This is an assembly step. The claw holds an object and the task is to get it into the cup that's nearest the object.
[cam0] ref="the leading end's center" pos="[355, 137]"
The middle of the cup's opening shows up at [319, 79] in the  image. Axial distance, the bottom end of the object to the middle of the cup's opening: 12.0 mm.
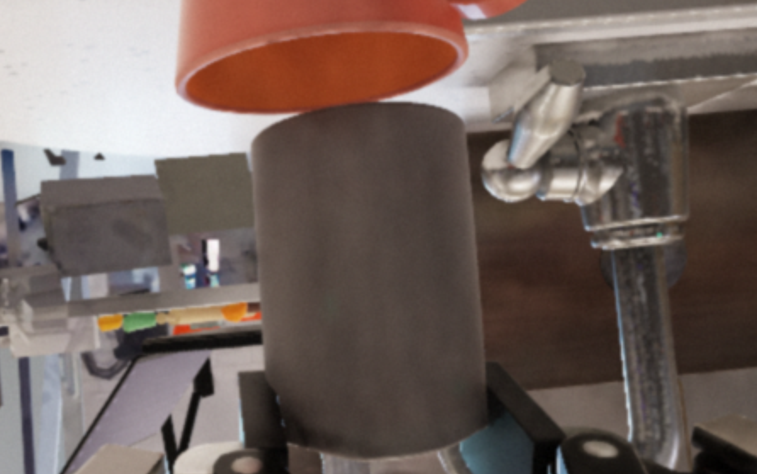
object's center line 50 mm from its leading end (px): [375, 384]
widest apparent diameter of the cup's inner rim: 271 px
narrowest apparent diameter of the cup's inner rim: 73 px
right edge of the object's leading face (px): [464, 126]
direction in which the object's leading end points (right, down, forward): [-0.06, -0.99, 0.13]
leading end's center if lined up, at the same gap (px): [325, 138]
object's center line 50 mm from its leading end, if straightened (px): [379, 382]
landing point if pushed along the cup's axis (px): [349, 79]
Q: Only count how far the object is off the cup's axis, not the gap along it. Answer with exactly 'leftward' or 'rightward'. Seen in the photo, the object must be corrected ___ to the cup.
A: leftward
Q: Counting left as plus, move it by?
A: 6.0 mm
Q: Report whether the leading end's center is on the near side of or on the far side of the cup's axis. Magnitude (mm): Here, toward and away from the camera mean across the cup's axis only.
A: far side, 3.2 mm
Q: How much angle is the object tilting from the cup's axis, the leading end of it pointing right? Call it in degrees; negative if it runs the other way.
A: 1.2
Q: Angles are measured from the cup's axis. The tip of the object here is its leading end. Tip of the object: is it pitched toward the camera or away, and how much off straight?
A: Away, 6.1°
